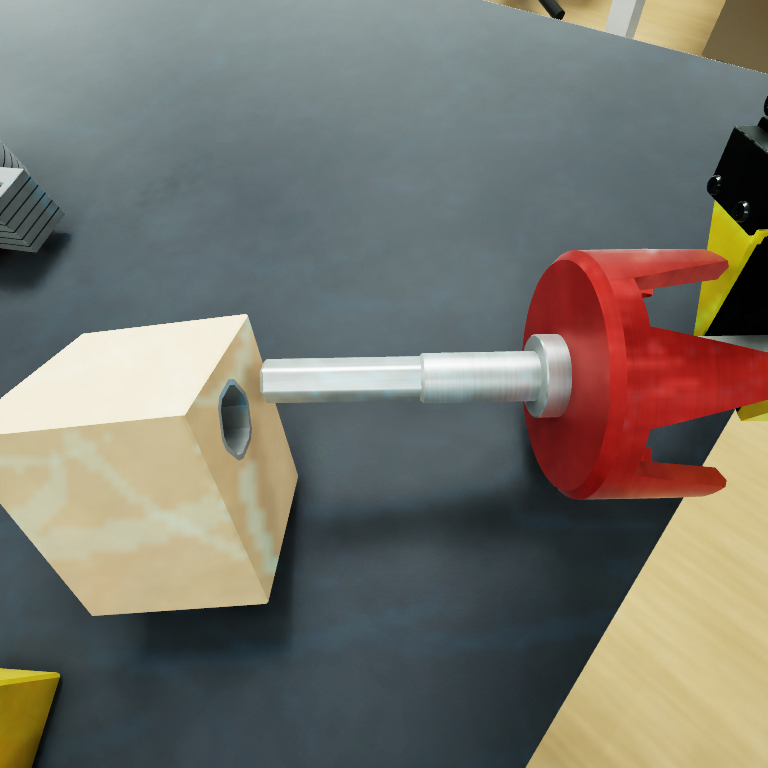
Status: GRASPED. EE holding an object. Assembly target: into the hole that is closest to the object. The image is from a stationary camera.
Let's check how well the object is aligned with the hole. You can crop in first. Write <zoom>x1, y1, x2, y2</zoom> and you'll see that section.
<zoom>180, 210, 450, 480</zoom>
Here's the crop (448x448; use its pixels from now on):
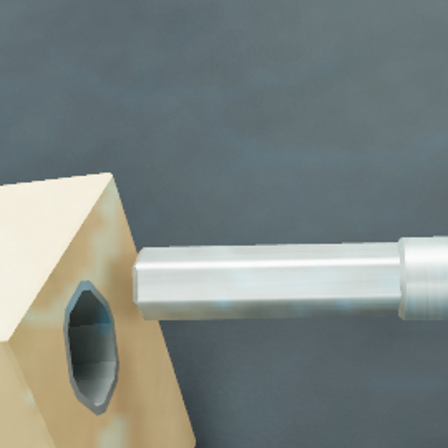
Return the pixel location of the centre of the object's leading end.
(140, 284)
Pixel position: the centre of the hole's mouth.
(93, 347)
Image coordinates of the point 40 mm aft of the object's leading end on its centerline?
(415, 278)
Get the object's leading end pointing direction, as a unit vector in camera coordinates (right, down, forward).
[-1.00, 0.02, 0.00]
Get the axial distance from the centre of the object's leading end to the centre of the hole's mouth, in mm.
5.0 mm
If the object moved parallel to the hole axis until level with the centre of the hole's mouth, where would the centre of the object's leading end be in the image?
(107, 287)
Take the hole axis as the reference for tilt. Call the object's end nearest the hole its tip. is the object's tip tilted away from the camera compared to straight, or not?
no
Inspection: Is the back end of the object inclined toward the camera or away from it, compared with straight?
The back end is inclined 4° away from the camera.
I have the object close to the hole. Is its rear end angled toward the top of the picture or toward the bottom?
Bottom
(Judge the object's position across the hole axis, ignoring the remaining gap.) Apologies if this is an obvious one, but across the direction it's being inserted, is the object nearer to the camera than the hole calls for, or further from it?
further
